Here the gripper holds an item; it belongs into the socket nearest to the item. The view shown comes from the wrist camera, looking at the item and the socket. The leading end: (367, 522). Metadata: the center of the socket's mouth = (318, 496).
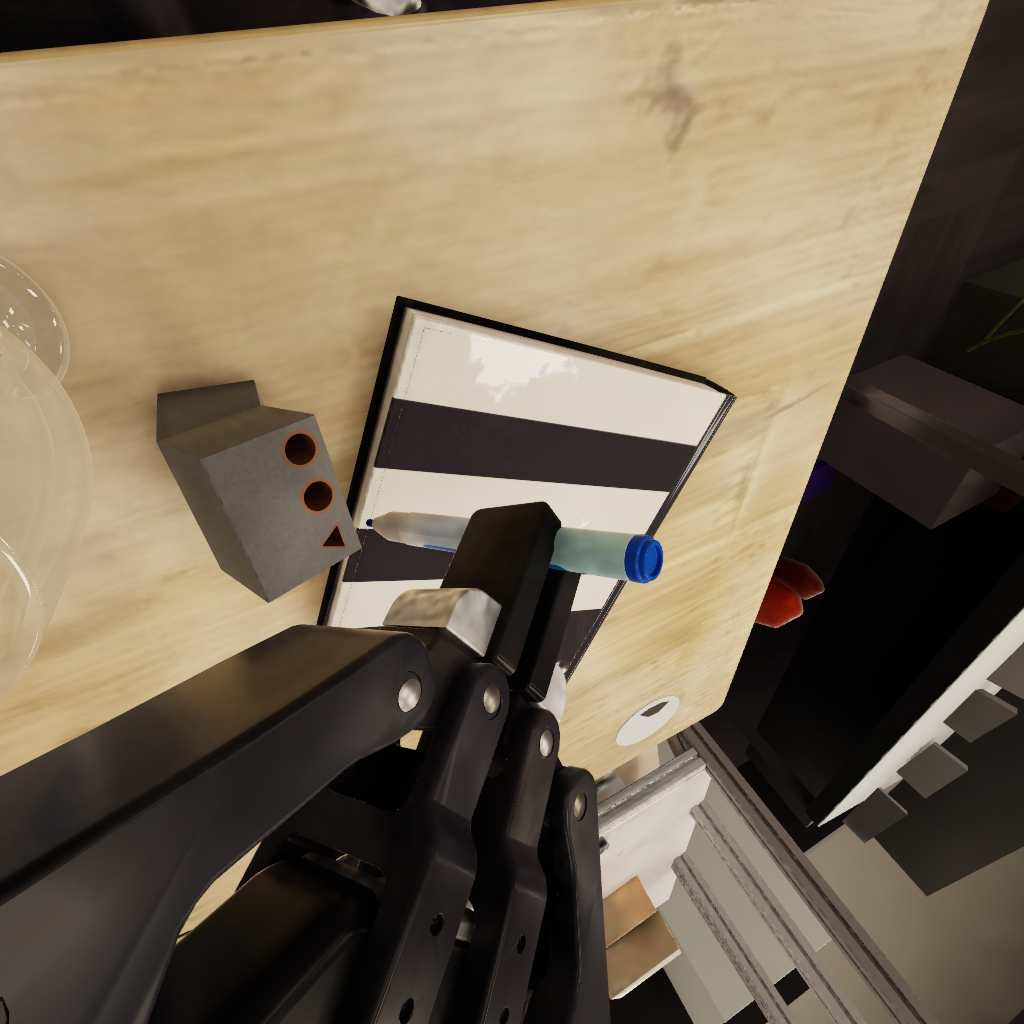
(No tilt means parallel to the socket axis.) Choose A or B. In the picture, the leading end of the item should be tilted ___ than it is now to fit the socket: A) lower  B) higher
B
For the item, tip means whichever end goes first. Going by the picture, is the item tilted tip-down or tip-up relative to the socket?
tip-down
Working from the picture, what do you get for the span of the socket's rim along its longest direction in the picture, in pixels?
31 px
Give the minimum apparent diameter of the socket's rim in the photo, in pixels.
28 px
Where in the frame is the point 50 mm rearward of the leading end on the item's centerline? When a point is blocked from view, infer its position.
(480, 537)
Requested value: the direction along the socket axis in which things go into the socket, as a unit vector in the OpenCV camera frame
[-0.73, -0.20, 0.65]
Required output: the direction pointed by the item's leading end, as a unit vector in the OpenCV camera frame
[-0.75, -0.06, 0.66]
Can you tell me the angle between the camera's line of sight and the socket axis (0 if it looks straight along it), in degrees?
30 degrees
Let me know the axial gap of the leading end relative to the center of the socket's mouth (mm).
31.6 mm
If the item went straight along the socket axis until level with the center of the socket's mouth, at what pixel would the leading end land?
(317, 503)
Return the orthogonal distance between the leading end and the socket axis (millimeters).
2.5 mm
